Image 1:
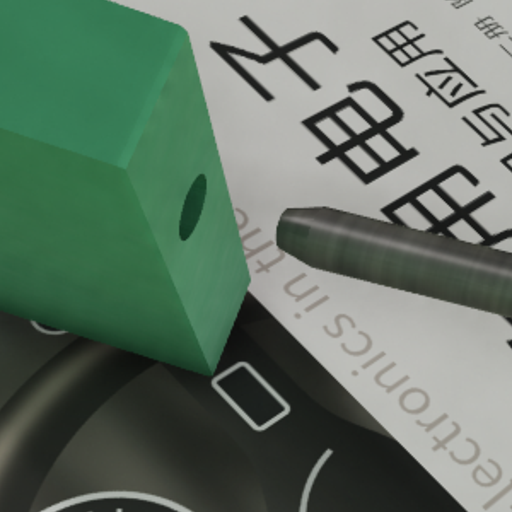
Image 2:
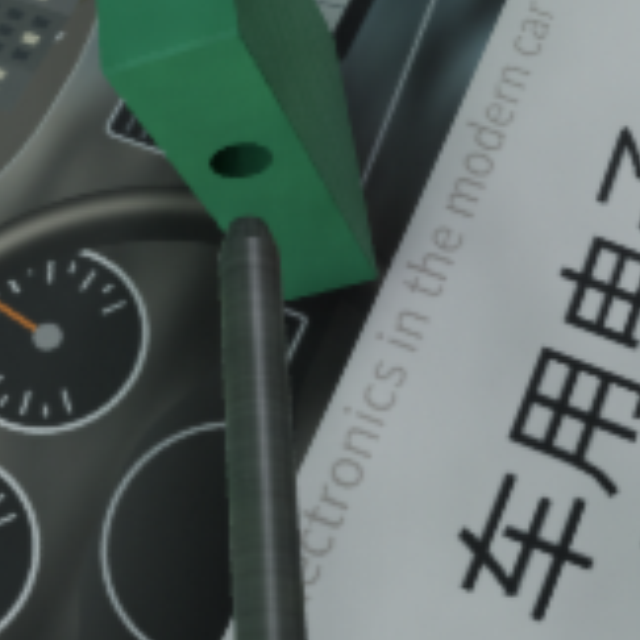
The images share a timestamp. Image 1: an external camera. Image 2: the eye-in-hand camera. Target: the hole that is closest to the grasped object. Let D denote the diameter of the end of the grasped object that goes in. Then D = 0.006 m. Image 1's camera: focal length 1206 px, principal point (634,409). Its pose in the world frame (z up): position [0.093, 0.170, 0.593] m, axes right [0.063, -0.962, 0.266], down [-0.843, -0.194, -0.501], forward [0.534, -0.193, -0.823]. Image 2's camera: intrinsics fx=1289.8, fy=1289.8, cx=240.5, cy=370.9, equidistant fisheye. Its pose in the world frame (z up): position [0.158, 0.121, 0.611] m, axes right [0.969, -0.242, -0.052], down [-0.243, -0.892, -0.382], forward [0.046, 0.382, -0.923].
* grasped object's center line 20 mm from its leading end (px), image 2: (257,396)
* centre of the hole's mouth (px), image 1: (193,207)
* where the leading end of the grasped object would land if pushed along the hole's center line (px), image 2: (237,152)
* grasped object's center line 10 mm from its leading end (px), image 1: (383,253)
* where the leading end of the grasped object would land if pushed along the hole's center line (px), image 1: (191,198)
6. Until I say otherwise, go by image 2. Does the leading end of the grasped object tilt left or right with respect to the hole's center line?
right
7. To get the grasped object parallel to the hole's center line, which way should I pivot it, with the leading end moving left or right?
left
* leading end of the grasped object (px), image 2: (247,228)
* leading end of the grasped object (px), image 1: (284,228)
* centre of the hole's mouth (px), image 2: (241,160)
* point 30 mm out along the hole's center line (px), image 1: (491,305)
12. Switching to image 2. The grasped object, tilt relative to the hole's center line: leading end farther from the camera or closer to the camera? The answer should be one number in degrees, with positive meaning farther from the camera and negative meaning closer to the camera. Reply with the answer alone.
11
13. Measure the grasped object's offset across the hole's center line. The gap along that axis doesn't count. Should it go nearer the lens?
No
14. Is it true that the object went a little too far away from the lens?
No
